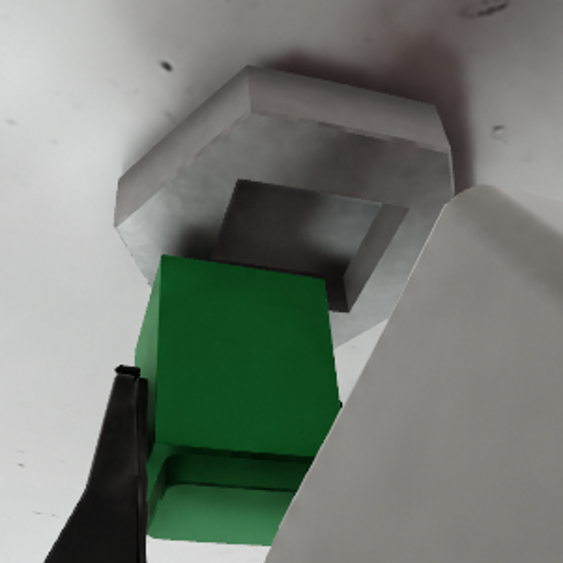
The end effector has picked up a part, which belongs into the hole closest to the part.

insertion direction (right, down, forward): [-0.08, -0.79, 0.61]
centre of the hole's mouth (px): (299, 253)
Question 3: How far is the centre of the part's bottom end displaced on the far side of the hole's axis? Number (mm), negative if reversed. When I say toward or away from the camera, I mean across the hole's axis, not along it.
11
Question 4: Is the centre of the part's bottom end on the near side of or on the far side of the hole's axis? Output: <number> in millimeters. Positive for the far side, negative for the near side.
11
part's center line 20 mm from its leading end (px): (226, 402)
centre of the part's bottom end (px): (224, 316)
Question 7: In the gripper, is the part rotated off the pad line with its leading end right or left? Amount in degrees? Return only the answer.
0.3 degrees right
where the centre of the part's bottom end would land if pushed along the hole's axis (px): (223, 294)
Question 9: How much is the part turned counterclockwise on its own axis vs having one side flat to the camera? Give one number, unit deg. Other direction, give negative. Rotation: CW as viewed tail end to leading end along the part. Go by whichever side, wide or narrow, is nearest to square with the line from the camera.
-15.0
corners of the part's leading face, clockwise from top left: (161, 253), (325, 279), (275, 367), (135, 349)
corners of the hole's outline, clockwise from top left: (237, 178), (410, 208), (348, 313), (198, 294)
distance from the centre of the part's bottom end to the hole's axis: 19 mm
